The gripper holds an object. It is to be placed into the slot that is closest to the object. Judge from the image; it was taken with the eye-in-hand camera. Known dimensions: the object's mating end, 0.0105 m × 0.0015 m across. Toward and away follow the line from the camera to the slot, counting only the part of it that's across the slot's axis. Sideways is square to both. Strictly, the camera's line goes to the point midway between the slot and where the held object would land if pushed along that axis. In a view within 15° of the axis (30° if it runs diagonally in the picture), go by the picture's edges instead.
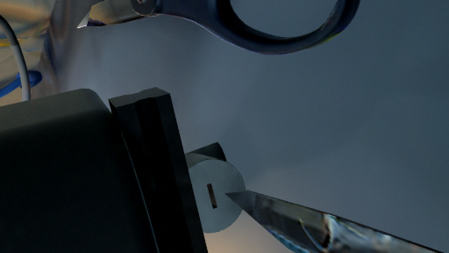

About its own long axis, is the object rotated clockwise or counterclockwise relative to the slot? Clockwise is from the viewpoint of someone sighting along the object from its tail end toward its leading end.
clockwise

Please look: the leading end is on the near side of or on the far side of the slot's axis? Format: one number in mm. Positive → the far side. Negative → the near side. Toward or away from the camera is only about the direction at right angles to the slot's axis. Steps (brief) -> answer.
Leading end at (225,193), slot at (212,196)
Gap along the axis ≈ 4.8 mm
Pushed straight in, it lands at (221,191)
Its miss has a component of 6.8 px to the far side
Scale that way ≈ 2.13 px/mm
Offset = 6.8 / 2.13 = 3.2 mm
Final answer: 3.2

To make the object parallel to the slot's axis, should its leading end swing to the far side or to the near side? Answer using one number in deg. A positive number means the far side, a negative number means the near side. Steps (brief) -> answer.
Leading end at (225,193)
50 mm back along its center line: (298,224)
If it were straight, that would be at (280,215)
The difference has a component of 20.7 px to the far side
At about 2.58 px/mm, that's 20.7 / 2.58 = 8.0 mm
Its tail end leans asin(8.0 / 50) = 9° that way, so its leading end points to the near side
Final answer: 9

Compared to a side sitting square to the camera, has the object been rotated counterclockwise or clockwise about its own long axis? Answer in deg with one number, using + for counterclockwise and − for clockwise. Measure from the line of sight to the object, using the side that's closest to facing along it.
26

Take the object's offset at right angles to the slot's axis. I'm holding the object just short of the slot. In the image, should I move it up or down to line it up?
down

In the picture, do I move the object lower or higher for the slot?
Move it lower in the picture.

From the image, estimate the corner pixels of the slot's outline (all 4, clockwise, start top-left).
(206,184), (211,183), (217,207), (213,209)
